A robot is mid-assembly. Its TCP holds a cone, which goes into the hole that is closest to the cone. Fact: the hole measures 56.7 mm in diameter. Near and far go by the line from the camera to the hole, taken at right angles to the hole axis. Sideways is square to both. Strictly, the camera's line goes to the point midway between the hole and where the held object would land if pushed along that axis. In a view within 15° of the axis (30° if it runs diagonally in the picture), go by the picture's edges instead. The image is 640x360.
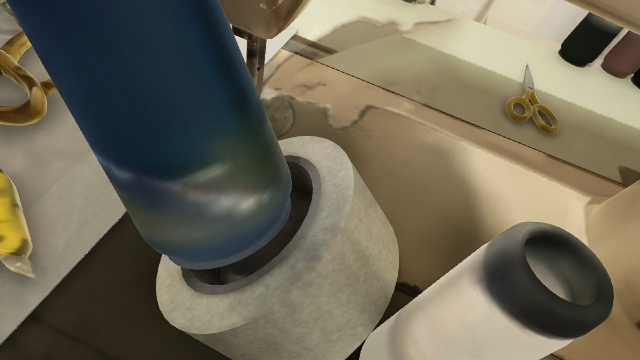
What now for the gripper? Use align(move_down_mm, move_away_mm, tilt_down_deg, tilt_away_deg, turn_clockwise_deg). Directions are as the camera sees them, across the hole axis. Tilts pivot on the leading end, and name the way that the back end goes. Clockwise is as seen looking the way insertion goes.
align(-5.5, 3.8, 17, 4, 0)
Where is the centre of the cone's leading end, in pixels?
(228, 219)
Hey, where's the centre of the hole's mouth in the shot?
(247, 216)
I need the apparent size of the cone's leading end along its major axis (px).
135 px
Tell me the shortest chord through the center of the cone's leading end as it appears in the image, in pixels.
73 px
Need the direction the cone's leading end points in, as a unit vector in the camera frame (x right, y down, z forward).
[0.23, 0.81, 0.54]
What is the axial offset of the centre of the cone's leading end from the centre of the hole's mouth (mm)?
7.3 mm
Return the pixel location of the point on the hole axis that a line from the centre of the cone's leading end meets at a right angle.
(236, 204)
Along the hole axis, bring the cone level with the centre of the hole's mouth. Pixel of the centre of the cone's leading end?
(241, 230)
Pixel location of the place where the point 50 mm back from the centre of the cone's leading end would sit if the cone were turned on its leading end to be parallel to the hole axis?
(114, 112)
